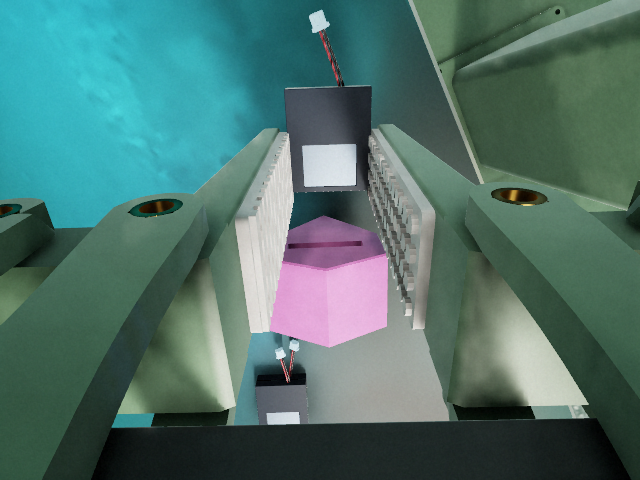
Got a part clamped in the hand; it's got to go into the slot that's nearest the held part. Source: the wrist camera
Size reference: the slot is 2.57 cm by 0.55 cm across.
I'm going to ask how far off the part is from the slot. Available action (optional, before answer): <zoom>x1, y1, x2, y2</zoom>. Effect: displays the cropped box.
<zoom>210, 0, 560, 350</zoom>
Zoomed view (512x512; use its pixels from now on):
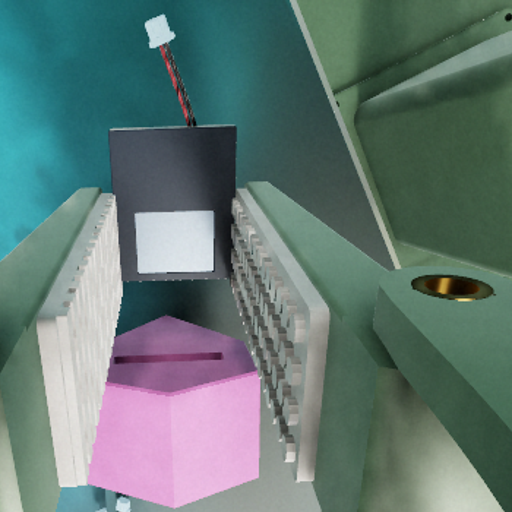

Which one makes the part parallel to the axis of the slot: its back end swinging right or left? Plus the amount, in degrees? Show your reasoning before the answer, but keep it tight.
Leading end at (175, 276)
30 mm back along its center line: (172, 129)
If it were straight, that would be at (170, 129)
The difference has a component of 1.0 px right
At about 5.05 px/mm, that's 1.0 / 5.05 = 0.2 mm
Its back end leans asin(0.2 / 30) = 0° that way
Answer: 0 degrees

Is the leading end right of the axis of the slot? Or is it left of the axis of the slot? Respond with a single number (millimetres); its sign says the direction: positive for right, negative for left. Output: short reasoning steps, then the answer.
Leading end at (175, 276), slot at (168, 357)
Gap along the axis ≈ 19.6 mm
Pushed straight in, it lands at (178, 362)
Its miss has a component of 10.3 px right
Scale that way ≈ 4.34 px/mm
Offset = 10.3 / 4.34 = 2.4 mm
Answer: 2.4

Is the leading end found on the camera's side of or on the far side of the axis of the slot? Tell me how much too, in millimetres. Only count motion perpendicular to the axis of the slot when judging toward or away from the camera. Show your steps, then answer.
Leading end at (175, 276), slot at (168, 357)
Gap along the axis ≈ 19.6 mm
Pushed straight in, it lands at (178, 362)
Its miss has a component of 4.6 px towards the camera
Scale that way ≈ 1.37 px/mm
Offset = 4.6 / 1.37 = 3.4 mm
Answer: Camera's side, 3.4 mm

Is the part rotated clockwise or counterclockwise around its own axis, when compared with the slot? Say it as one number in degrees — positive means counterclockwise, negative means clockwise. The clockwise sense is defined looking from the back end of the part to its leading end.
-2

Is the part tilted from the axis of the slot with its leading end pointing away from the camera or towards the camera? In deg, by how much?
Away, 9 degrees

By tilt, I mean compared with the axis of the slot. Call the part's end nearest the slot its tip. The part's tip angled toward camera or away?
away

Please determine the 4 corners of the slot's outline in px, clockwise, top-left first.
(114, 356), (222, 352), (224, 359), (112, 363)

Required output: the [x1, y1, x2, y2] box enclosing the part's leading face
[118, 271, 233, 281]

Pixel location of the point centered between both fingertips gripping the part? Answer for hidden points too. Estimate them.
(174, 245)

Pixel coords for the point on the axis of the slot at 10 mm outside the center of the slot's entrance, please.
(166, 316)

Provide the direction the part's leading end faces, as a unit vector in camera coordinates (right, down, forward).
[0.04, 0.90, 0.44]

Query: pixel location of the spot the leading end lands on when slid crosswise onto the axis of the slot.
(165, 274)

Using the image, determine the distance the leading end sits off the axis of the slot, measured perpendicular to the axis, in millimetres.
4.1 mm
